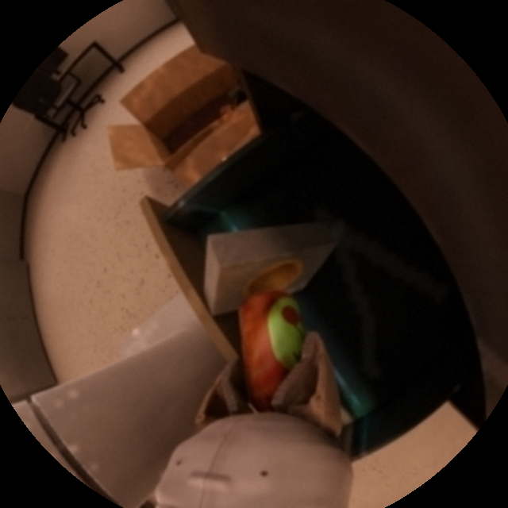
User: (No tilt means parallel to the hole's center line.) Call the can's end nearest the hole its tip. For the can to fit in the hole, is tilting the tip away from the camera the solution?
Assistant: No
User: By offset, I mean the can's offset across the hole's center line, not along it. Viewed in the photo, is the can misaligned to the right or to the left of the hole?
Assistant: Left
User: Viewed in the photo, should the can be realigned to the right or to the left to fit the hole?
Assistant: Right
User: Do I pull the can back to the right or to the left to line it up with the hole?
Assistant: right
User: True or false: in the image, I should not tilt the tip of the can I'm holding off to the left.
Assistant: False
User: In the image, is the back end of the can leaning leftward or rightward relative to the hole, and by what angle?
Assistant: Leftward, 13°
